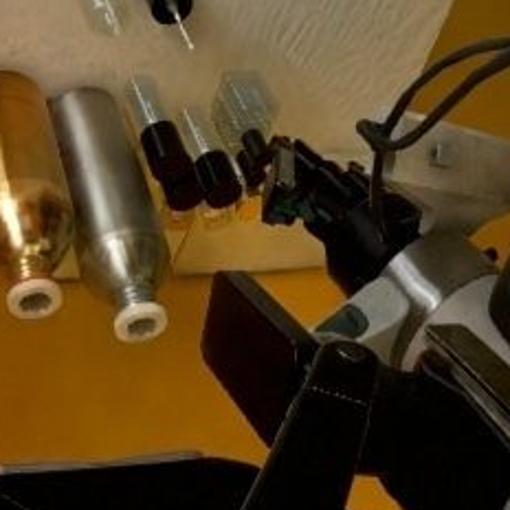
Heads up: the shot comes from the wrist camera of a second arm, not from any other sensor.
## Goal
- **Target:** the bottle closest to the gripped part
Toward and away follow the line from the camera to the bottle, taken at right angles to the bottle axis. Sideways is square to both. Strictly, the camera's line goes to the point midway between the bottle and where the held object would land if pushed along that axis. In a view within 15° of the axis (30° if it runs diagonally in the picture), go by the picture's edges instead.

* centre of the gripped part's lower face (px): (279, 143)
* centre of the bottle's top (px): (264, 126)
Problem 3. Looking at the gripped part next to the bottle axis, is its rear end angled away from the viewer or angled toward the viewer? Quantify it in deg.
Hard to tell from this view: probably between 1° away and 30° away. A closer look or another angle would help.
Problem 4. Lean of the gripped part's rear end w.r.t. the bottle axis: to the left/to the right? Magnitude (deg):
Unclear from this view: probably between 18° left and 10° right. I'd look again from closer, or from another side.
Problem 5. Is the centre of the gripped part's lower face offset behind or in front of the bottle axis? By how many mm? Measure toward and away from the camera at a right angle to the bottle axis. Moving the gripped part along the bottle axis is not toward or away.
Can't tell exactly from this view: probably between 3 mm in front and 8 mm behind. I'd look again from closer, or from another side.
